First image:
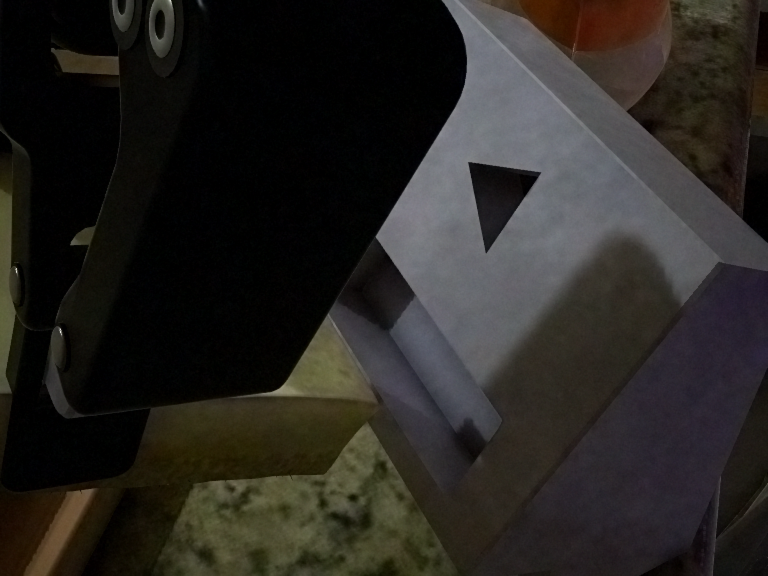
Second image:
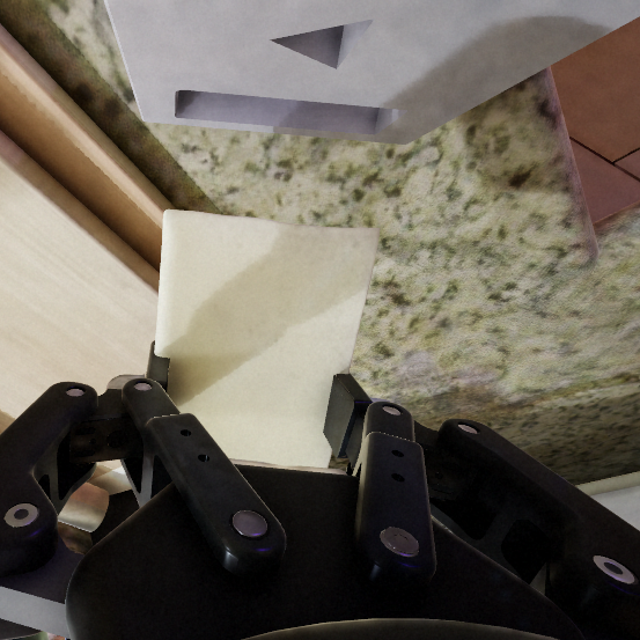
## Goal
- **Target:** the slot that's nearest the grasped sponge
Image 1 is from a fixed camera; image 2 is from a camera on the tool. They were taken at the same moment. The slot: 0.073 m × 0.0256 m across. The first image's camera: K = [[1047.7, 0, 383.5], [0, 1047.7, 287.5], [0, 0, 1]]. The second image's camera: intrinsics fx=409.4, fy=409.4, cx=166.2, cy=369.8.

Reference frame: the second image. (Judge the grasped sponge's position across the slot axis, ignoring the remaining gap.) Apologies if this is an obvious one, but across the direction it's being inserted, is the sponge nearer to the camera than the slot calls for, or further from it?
nearer
